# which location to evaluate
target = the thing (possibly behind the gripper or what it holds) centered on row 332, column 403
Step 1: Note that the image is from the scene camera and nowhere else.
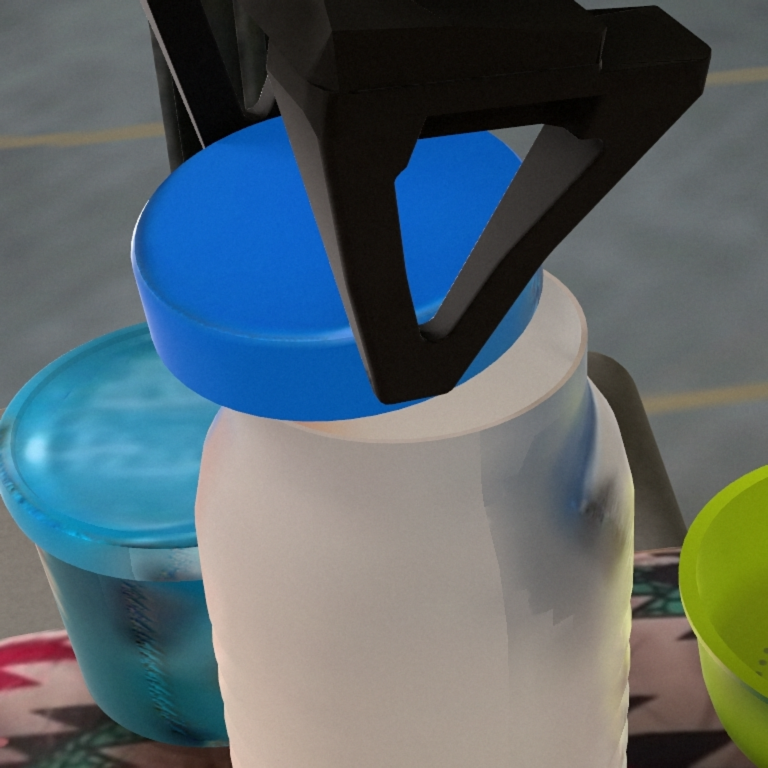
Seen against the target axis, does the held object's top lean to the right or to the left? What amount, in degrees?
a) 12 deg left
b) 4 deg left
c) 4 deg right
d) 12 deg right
b
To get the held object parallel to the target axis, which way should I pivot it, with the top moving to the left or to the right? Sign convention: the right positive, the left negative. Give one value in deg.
4
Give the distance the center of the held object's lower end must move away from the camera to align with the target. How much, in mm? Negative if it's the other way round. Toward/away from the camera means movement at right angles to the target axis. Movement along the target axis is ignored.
-5.5
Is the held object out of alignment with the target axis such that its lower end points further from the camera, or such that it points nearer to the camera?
further
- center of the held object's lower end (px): (344, 287)
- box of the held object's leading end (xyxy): [149, 173, 543, 421]
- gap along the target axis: 8.1 mm
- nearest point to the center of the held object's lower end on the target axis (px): (401, 297)
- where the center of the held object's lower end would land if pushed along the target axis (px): (347, 321)
